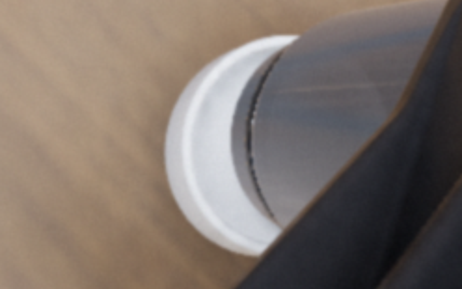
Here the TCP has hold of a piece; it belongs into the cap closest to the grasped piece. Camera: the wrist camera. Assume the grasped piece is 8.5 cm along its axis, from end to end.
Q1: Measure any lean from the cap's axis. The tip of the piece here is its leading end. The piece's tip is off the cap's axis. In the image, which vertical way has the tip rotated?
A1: Up
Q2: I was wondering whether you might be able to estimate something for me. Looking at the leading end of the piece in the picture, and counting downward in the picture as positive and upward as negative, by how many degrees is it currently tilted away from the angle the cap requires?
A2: -5.6°
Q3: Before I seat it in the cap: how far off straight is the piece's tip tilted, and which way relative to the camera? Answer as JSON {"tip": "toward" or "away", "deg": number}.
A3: {"tip": "toward", "deg": 2.4}
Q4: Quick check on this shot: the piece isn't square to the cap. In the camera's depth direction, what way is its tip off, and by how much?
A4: Toward the camera, 2.4°
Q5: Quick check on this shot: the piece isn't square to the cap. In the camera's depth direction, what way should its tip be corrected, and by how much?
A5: Away from the camera, 2.4°
